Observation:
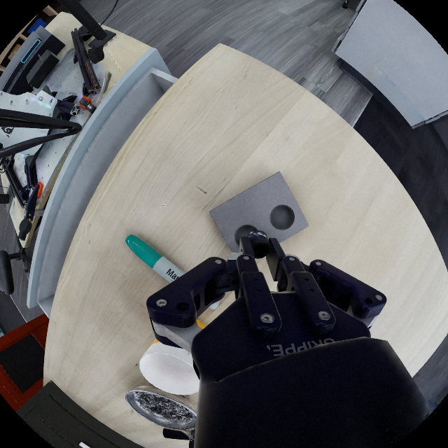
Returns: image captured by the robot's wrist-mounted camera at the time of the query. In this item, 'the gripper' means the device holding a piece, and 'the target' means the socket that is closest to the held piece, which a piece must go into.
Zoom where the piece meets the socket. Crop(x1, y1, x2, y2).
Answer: crop(220, 180, 320, 280)
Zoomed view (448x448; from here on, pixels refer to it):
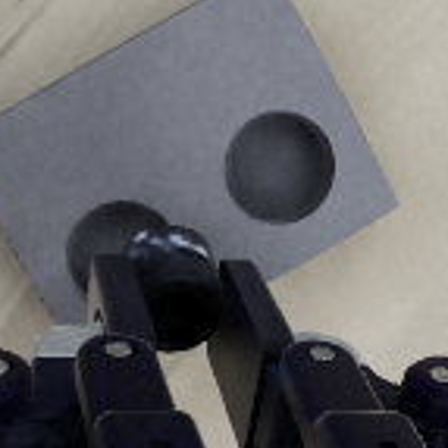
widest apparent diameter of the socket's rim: 116 px
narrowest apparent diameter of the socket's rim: 112 px
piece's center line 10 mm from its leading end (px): x=171, y=295
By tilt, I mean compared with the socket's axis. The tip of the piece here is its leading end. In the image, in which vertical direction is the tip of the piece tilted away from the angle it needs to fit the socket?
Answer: Up
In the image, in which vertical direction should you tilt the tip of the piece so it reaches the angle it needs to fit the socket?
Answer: Down
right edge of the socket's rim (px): x=179, y=258
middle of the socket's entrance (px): x=122, y=258
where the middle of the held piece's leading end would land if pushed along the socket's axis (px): x=160, y=254
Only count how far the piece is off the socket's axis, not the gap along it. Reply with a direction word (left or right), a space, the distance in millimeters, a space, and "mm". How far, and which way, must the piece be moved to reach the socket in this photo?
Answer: left 8.6 mm
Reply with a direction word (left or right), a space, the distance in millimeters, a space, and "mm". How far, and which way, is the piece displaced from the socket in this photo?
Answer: right 8.6 mm
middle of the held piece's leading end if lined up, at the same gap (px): x=124, y=270
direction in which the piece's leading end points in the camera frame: [0.03, -0.53, 0.85]
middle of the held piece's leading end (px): x=165, y=265
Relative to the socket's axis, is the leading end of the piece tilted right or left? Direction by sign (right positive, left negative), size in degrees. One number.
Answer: -3
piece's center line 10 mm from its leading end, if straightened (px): x=169, y=273
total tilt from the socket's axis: 28 degrees
